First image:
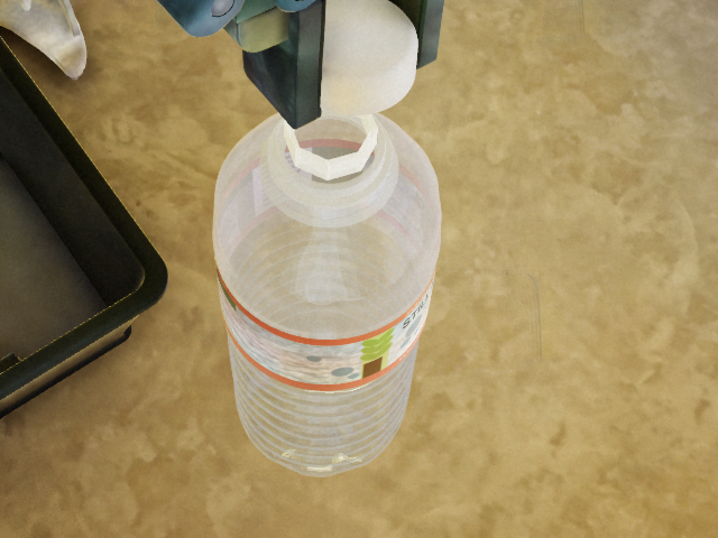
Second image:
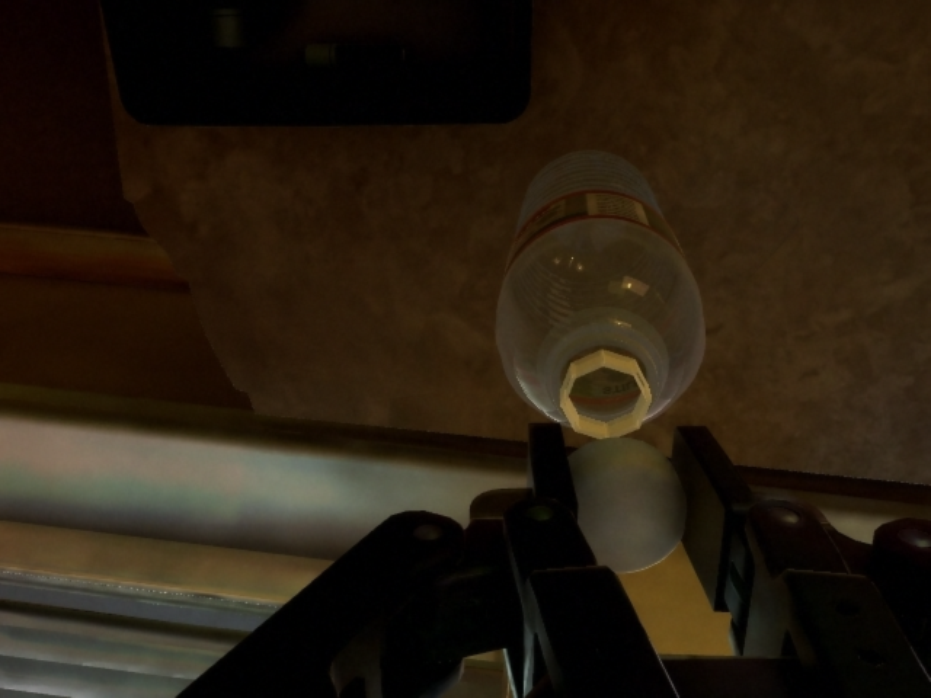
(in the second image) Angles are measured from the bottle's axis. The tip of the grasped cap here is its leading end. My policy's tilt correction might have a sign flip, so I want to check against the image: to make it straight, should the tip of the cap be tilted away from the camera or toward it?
The tip should be tilted toward the camera.

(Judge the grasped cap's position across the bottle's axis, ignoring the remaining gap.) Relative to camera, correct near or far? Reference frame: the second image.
Near

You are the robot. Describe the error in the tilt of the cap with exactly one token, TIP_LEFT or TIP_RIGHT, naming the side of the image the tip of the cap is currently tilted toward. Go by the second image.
TIP_LEFT
